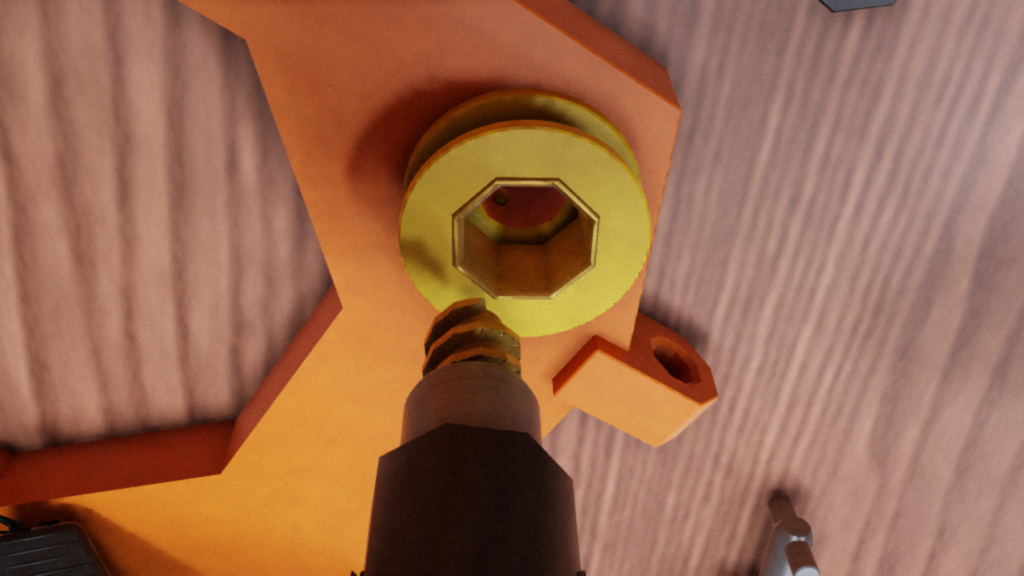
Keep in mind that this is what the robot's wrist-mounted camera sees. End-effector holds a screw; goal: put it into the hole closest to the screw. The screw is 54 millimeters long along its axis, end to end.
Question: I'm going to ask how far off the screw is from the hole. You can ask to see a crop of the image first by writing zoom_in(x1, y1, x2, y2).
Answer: zoom_in(170, 46, 700, 576)
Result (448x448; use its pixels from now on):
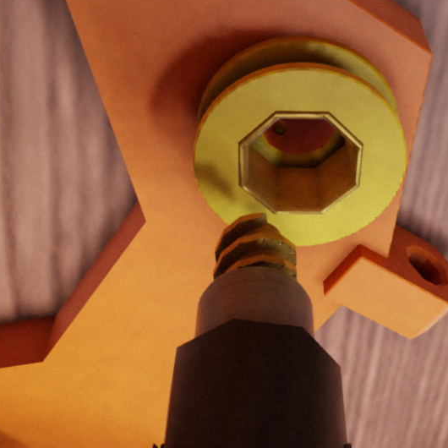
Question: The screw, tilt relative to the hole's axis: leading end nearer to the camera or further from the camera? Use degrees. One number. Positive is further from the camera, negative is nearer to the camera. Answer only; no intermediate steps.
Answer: 0
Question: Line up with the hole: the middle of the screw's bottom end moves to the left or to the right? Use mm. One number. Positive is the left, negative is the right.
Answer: -7
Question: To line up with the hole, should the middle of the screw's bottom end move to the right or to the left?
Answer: right
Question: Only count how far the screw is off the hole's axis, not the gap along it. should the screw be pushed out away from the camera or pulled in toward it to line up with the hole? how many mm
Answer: pulled in toward the camera, 7 mm
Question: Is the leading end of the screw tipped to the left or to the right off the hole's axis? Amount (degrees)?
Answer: 0 degrees
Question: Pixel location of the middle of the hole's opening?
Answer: [299, 166]
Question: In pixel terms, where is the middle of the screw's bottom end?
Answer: [256, 240]
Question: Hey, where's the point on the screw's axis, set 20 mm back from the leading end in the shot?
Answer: [254, 334]
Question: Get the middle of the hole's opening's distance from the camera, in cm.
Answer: 13.3 cm
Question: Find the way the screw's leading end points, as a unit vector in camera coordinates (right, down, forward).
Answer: [-0.02, -0.60, 0.80]
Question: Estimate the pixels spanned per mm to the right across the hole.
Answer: 6.3
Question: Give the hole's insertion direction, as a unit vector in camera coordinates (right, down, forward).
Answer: [-0.03, -0.59, 0.80]
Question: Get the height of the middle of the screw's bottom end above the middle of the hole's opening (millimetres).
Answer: 10 mm
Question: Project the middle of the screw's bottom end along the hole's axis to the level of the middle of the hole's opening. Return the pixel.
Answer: [256, 200]
